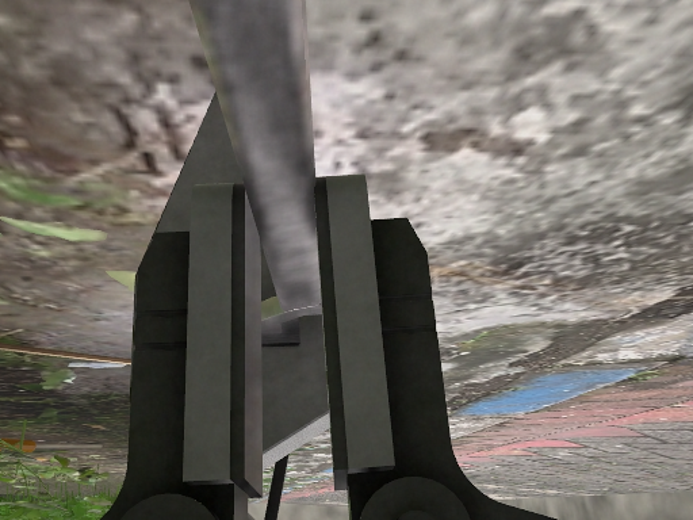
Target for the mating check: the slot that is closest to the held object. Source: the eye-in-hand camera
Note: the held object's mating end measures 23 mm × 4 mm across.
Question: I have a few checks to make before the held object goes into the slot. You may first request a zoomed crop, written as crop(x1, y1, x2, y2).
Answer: crop(120, 0, 540, 420)
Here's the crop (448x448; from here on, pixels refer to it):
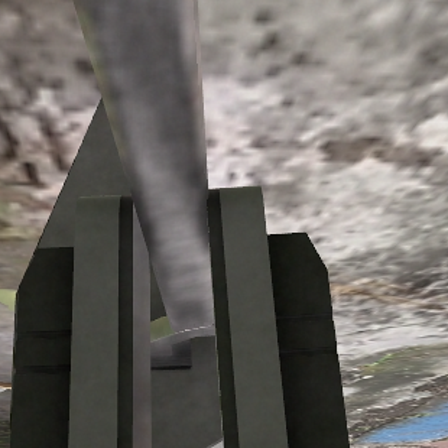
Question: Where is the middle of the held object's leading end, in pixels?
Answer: [196, 341]
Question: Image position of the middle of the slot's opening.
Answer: [131, 356]
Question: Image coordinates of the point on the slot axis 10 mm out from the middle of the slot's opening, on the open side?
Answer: [127, 345]
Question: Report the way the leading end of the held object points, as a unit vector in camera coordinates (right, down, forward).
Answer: [-0.02, 0.27, 0.96]
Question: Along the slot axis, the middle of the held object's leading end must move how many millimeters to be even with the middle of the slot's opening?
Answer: Unclear when looking along the axis: probably 0 to 17 mm. A look from the side would settle it.
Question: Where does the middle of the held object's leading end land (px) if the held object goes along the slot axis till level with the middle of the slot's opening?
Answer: [196, 344]
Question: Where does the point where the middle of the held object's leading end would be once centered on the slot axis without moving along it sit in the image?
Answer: [130, 354]
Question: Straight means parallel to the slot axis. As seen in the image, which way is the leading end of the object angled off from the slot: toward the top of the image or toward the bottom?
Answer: top
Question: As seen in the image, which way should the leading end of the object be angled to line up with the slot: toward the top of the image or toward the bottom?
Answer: bottom
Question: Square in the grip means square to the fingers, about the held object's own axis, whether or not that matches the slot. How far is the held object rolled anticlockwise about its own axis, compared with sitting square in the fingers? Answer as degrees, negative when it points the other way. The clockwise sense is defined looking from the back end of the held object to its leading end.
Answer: 8
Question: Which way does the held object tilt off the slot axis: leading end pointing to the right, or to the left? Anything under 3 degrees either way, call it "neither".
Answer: neither
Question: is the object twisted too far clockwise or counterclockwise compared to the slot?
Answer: counterclockwise
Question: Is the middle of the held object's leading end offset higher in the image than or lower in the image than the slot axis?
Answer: Higher
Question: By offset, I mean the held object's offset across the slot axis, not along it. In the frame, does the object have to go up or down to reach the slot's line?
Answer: It has to go down in the frame.
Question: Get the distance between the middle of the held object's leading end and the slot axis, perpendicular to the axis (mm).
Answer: 14
